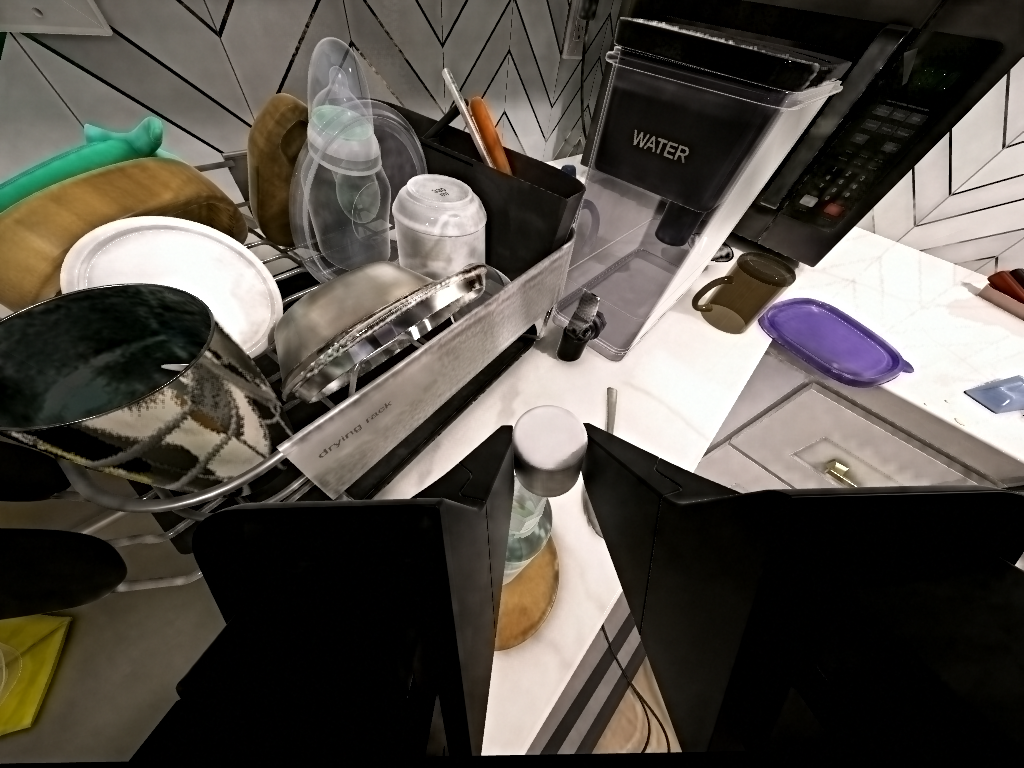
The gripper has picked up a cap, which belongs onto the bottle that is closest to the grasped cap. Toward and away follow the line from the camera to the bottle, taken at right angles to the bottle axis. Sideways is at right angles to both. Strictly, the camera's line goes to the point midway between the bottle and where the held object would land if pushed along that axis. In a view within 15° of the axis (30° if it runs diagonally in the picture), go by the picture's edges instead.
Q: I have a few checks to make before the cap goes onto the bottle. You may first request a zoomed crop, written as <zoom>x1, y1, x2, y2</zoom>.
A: <zoom>460, 440, 620, 600</zoom>
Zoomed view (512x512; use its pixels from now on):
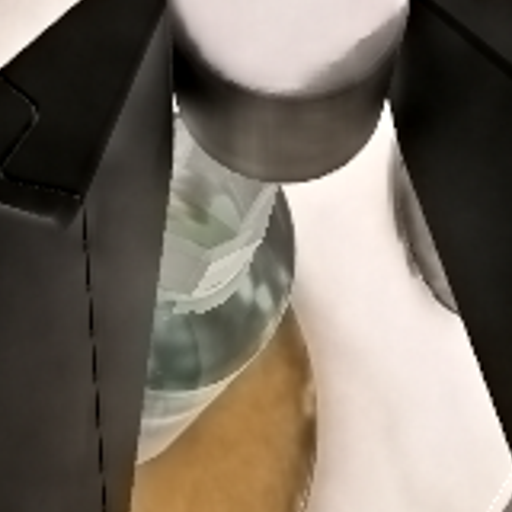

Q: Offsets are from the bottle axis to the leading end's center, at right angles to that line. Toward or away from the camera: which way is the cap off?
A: Away from the camera

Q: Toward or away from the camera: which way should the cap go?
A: Toward the camera

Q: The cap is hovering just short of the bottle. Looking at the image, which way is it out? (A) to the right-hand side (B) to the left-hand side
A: A

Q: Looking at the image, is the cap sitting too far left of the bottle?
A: No

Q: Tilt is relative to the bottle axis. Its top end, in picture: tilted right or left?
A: left

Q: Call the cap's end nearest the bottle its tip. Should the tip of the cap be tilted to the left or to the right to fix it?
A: The tip should be tilted to the left.
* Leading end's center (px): [277, 79]
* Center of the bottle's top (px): [206, 182]
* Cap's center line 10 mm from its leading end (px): [281, 37]
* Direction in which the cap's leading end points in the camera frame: [0.05, 0.63, 0.77]
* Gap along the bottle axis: 1.89 cm
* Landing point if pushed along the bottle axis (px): [245, 139]
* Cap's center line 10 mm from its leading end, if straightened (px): [298, 40]
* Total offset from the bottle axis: 0.75 cm
